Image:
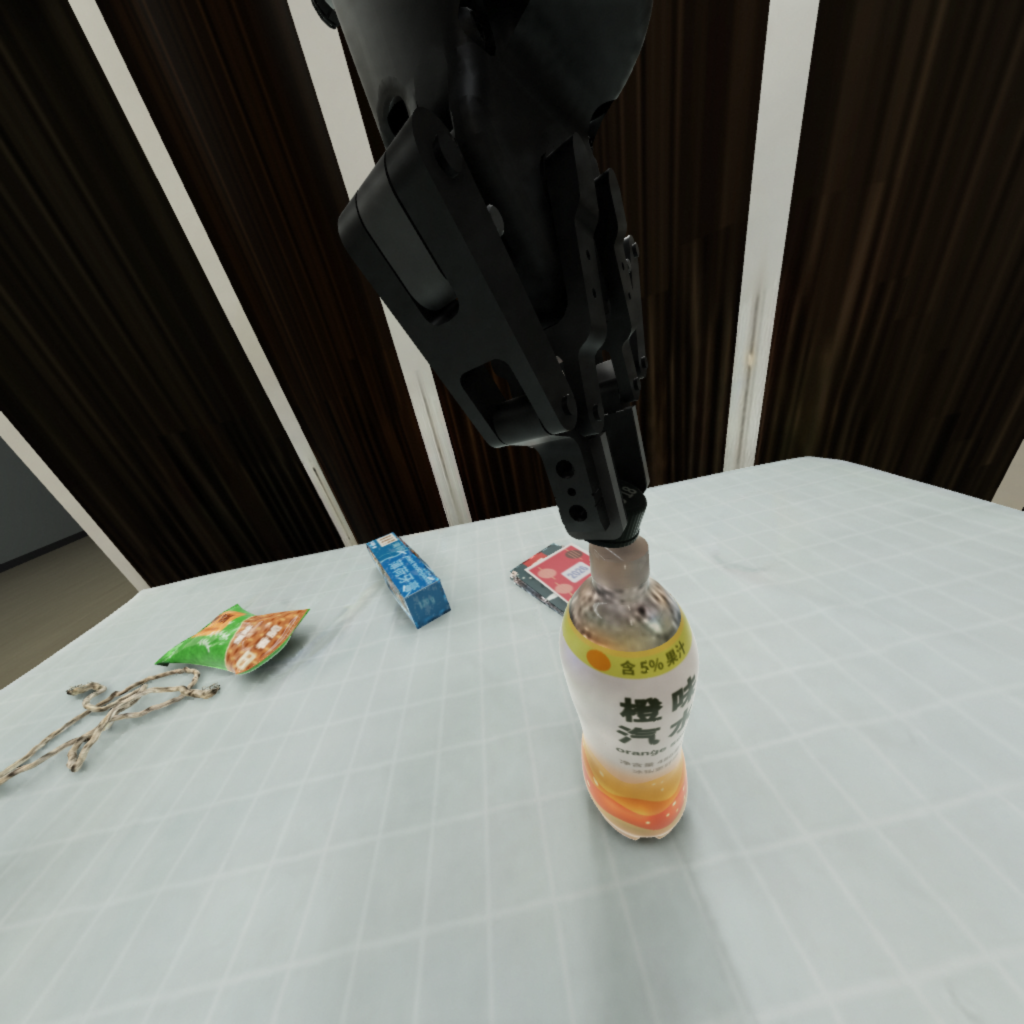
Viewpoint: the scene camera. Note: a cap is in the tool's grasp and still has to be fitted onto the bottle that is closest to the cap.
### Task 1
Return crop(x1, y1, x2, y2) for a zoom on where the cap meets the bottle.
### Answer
crop(500, 460, 640, 600)
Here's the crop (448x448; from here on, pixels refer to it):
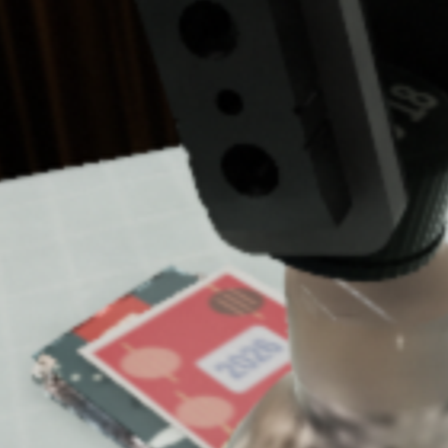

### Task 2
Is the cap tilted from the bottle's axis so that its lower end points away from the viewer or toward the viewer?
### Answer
Away

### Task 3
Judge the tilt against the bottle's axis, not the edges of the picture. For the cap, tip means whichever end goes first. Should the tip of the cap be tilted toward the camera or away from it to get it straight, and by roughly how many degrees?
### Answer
Toward the camera, 6°

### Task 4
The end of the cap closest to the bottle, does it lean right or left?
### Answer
It leans left.

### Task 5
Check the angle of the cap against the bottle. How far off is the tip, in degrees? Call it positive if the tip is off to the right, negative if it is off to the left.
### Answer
-17°

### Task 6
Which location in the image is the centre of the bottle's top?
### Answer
(376, 274)

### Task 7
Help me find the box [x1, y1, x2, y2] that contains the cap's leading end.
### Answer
[214, 143, 441, 283]

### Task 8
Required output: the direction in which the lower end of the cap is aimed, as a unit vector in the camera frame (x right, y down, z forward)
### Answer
[-0.08, 0.81, 0.58]

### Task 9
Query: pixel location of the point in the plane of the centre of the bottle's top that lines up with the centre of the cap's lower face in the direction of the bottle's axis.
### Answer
(330, 268)

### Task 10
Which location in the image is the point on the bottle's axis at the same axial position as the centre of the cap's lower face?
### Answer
(373, 211)
